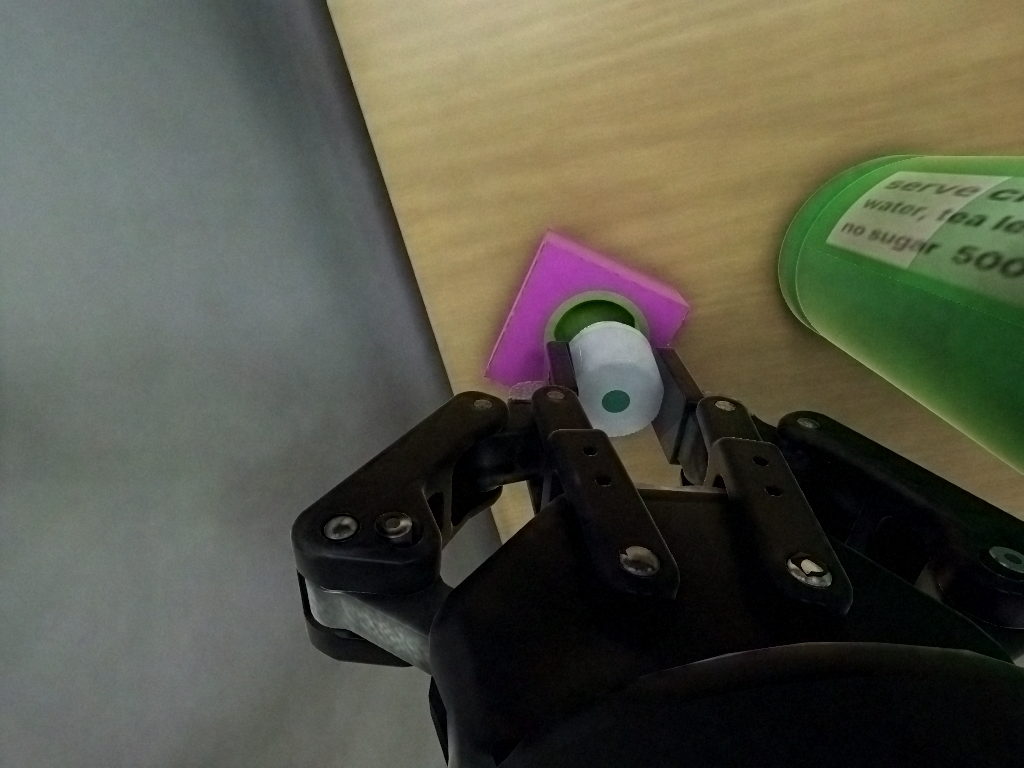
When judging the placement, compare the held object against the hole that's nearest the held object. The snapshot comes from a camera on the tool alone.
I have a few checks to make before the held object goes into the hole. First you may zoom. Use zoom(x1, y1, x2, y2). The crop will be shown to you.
zoom(510, 220, 720, 430)
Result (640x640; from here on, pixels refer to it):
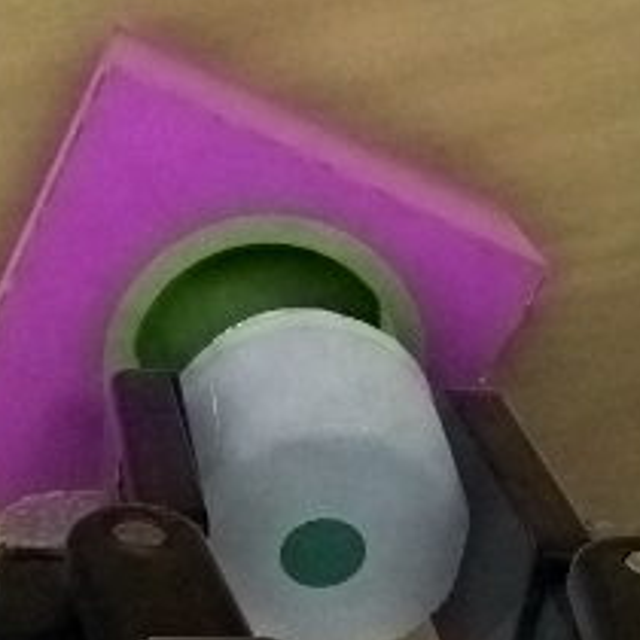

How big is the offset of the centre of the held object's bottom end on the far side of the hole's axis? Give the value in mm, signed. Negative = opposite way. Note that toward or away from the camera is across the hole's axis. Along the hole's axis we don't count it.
+3

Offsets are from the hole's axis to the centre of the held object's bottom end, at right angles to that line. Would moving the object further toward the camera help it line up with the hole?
Yes

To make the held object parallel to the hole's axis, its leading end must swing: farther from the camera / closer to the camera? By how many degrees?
11° farther

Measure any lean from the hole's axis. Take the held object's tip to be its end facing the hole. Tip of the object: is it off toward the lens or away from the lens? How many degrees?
Toward the lens, 11°

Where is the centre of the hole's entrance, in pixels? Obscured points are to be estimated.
[262, 373]

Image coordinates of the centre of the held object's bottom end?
[289, 405]

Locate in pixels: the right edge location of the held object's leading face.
[401, 384]

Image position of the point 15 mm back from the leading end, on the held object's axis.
[305, 477]

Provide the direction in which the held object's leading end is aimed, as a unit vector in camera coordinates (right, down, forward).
[0.04, -0.57, 0.82]

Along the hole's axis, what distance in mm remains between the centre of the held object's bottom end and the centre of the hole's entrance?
6 mm

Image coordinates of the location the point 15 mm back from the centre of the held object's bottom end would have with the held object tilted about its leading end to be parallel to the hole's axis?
[299, 455]

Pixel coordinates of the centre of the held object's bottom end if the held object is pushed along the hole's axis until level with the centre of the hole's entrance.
[286, 388]
